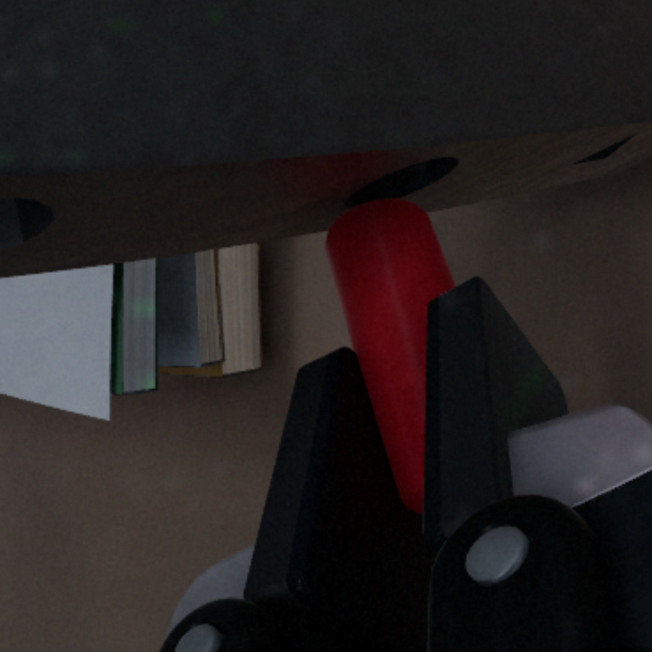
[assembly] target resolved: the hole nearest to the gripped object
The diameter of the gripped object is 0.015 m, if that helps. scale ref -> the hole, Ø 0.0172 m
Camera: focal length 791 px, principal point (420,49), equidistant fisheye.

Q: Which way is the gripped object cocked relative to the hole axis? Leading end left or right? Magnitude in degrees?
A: 2 degrees right
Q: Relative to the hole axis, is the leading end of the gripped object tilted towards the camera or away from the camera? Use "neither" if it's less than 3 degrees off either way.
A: away
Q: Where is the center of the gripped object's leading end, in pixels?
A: (374,227)
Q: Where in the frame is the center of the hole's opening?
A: (402,183)
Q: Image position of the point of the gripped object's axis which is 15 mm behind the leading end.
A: (404,319)
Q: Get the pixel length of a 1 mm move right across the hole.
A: 7.1
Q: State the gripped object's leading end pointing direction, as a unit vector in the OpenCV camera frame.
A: [-0.29, -0.64, 0.71]
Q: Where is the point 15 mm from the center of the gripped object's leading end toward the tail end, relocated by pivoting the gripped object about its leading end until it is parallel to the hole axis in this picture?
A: (414,328)
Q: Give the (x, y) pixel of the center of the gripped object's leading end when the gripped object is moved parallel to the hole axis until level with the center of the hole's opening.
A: (363,198)
